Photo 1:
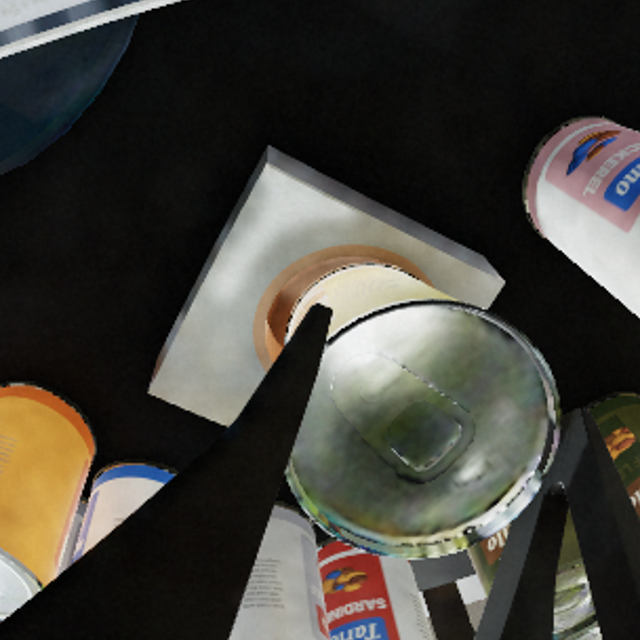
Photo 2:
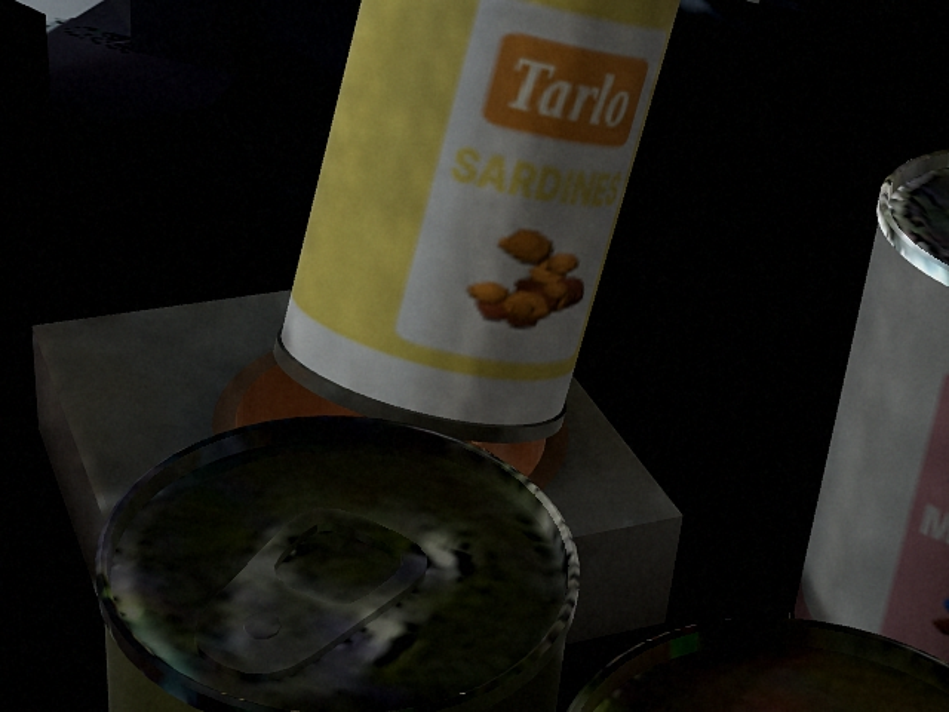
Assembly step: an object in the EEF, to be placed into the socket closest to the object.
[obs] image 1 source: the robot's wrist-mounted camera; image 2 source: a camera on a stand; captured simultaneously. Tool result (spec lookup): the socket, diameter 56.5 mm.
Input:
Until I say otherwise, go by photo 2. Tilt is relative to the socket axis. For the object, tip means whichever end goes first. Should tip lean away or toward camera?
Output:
away
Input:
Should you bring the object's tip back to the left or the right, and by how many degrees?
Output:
The right, 11°
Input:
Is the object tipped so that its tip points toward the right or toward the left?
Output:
Its tip points toward the left.
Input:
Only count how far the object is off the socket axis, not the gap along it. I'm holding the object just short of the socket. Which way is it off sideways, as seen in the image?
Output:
Right.
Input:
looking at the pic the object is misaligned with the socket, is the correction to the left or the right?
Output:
to the left
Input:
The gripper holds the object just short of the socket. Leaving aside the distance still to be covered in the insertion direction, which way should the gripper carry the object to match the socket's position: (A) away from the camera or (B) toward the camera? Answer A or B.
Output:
A
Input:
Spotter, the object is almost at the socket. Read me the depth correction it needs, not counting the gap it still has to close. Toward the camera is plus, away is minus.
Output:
-1.7 mm
